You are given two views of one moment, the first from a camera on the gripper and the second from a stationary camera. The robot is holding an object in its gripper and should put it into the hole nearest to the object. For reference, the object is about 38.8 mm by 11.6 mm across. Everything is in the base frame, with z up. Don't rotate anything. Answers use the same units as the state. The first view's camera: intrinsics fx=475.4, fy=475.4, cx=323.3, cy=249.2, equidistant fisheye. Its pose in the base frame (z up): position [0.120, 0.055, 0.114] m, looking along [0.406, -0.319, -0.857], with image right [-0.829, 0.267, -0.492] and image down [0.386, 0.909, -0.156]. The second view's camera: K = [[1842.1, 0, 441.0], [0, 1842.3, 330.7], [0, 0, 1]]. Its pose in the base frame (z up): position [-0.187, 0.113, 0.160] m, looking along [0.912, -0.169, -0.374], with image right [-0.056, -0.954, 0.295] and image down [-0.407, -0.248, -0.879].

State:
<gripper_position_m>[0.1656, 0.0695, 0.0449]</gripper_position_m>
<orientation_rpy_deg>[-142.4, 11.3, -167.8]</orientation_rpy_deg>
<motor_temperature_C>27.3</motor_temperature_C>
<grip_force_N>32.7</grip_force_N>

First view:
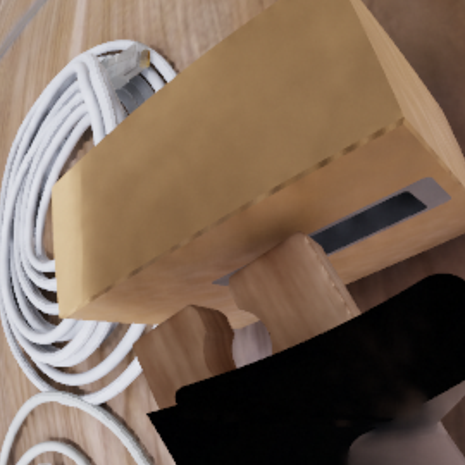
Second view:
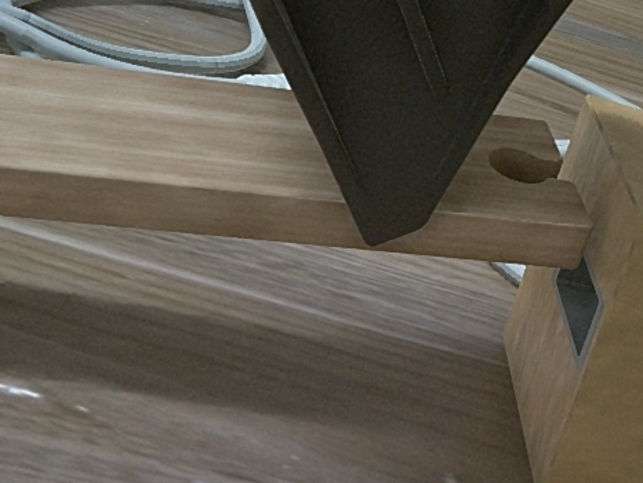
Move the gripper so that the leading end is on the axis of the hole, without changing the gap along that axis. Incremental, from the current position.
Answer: [-0.0165, 0.0000, -0.0141]
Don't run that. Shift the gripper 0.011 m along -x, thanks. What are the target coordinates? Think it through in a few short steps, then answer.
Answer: Now at [0.1656, 0.0695, 0.0449]
Move by [-0.0110, 0.0000, 0.0000]
x: 0.1656 - 0.0110 = 0.1546
y: 0.0695 + 0.0000 = 0.0695
z: 0.0449 + 0.0000 = 0.0449
Answer: [0.1546, 0.0695, 0.0449]
